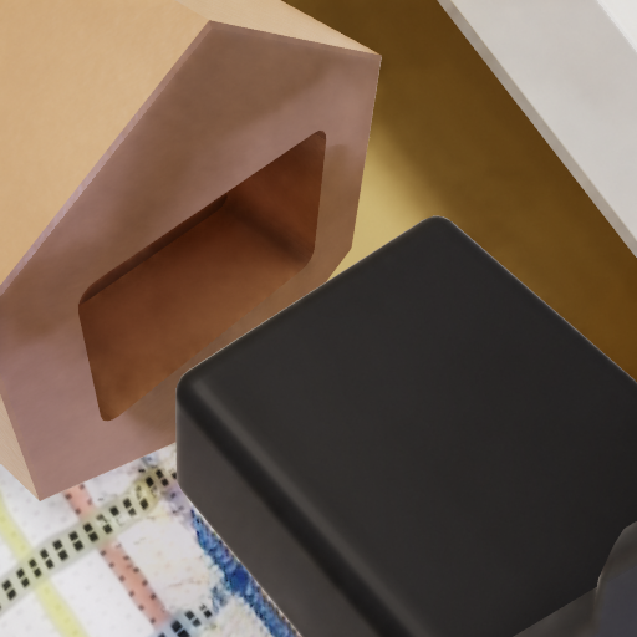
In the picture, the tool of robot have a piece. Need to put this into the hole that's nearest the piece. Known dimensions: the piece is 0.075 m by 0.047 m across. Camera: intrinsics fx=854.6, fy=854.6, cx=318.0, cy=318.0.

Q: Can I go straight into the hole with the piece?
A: Not yet. Swing the piece's rear end 9° toward the top of the picture, pivoting on its leading end. Shift the piece 0.7 mm toward the top of the picture. Then guide it straight in.
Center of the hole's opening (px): (216, 274)
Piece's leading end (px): (302, 341)
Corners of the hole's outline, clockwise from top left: (74, 295), (328, 123), (313, 260), (103, 428)
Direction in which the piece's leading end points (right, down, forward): [-0.66, -0.66, 0.36]
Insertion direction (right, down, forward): [-0.76, -0.54, 0.37]
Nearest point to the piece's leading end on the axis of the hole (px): (304, 338)
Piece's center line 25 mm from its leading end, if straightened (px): (390, 405)
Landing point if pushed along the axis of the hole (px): (215, 277)
